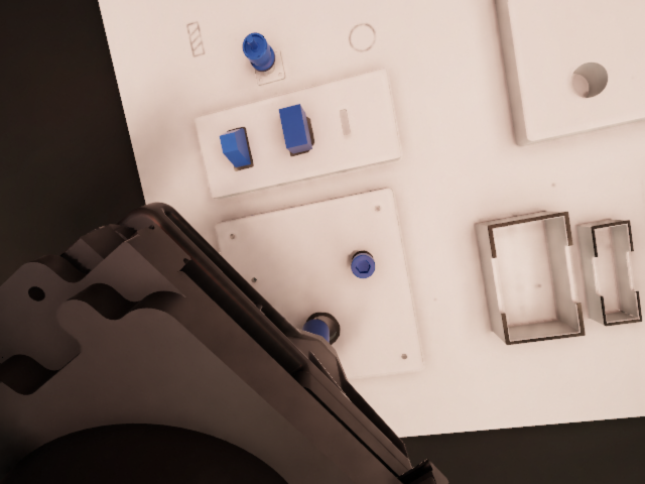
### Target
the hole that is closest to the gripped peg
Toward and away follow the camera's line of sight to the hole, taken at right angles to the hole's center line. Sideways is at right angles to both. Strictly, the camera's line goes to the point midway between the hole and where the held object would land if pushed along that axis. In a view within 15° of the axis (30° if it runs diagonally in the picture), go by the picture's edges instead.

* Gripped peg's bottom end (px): (315, 330)
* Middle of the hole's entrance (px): (322, 329)
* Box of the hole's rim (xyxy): [308, 315, 336, 342]
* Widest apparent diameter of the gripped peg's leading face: 27 px
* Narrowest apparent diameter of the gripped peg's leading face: 25 px
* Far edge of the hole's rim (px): (317, 341)
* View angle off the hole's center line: 22 deg
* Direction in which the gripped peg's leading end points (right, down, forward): [0.03, -0.21, 0.98]
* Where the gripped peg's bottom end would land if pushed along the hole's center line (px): (317, 326)

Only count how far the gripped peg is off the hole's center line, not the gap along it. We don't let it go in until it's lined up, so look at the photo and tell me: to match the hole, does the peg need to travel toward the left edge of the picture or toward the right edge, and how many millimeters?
Toward the right edge, 3.5 mm

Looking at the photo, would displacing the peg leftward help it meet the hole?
No
